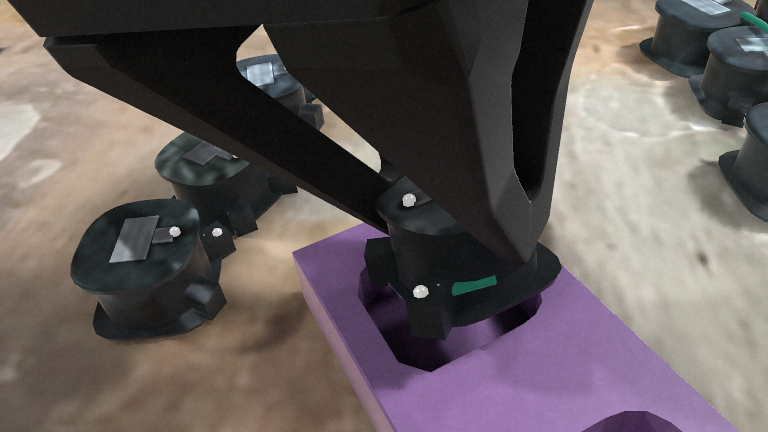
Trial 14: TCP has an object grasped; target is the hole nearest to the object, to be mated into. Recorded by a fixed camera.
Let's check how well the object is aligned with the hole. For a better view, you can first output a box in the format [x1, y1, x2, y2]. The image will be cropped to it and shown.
[270, 32, 670, 432]
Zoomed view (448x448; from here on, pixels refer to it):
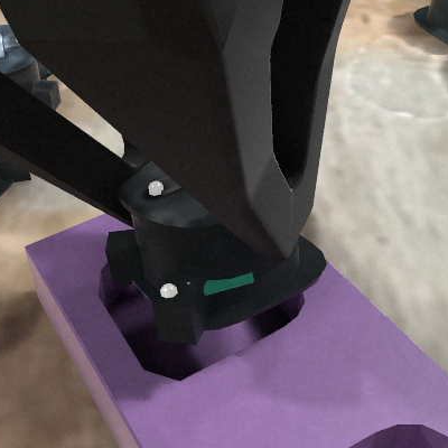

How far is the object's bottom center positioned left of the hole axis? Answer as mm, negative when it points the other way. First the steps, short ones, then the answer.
Bottom at (211, 267), hole at (194, 284)
Gap along the axis ≈ 7.9 mm
Pushed straight in, it lands at (211, 292)
Its miss has a component of 16.9 px right
Scale that way ≈ 4.78 px/mm
Offset = 16.9 / 4.78 = 3.5 mm
=> -3.5

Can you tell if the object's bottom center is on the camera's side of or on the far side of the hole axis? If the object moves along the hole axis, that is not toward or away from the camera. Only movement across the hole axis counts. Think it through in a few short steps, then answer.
Bottom at (211, 267), hole at (194, 284)
Gap along the axis ≈ 7.9 mm
Pushed straight in, it lands at (211, 292)
Its miss has a component of 8.4 px towards the camera
Scale that way ≈ 3.66 px/mm
Offset = 8.4 / 3.66 = 2.3 mm
=> camera's side

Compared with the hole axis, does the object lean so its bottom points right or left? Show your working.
Bottom at (211, 267)
10 mm back along its center line: (205, 225)
If it were straight, that would be at (212, 232)
The difference has a component of 6.4 px left
At about 5.24 px/mm, that's 6.4 / 5.24 = 1.2 mm
Its tail end leans asin(1.2 / 10) = 7° that way, so its bottom points right
=> right

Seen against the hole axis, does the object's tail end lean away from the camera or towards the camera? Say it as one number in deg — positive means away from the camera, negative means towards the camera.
13

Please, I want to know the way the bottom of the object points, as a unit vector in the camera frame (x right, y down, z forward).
[0.18, 0.86, 0.47]
